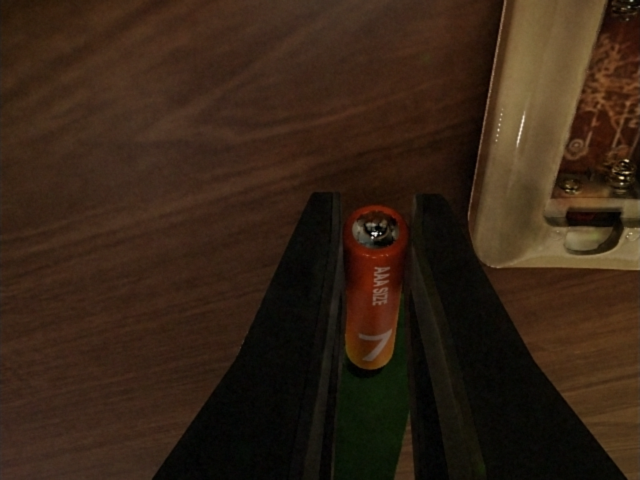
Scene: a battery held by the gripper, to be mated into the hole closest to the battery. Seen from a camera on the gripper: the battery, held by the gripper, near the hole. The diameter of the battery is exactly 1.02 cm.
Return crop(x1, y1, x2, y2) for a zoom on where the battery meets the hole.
crop(250, 250, 480, 480)
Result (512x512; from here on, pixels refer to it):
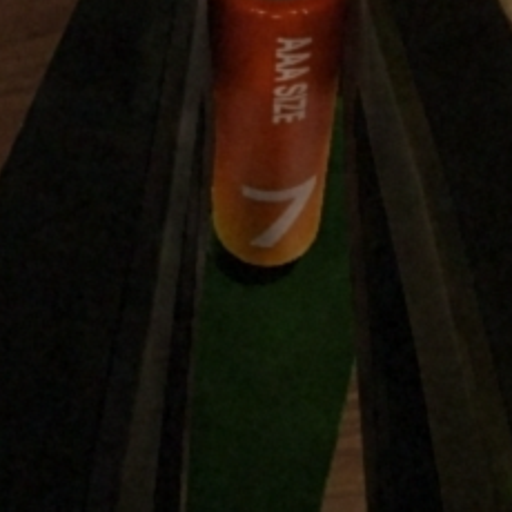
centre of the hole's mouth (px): (254, 235)
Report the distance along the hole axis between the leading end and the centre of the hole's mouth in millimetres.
Can't tell exactly when looking along the axis: roughly 10 to 26 mm. A look from the side would help.
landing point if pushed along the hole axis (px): (263, 261)
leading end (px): (265, 218)
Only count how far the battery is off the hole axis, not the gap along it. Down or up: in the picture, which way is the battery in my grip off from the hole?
down
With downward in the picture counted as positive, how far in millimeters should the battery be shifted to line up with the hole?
-2.9 mm
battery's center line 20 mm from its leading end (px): (271, 116)
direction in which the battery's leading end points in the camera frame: [0.05, 0.58, 0.81]
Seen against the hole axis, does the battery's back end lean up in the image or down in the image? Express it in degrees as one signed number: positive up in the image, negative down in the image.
10
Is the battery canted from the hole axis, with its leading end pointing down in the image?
yes
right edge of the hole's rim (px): (304, 234)
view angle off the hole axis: 14°
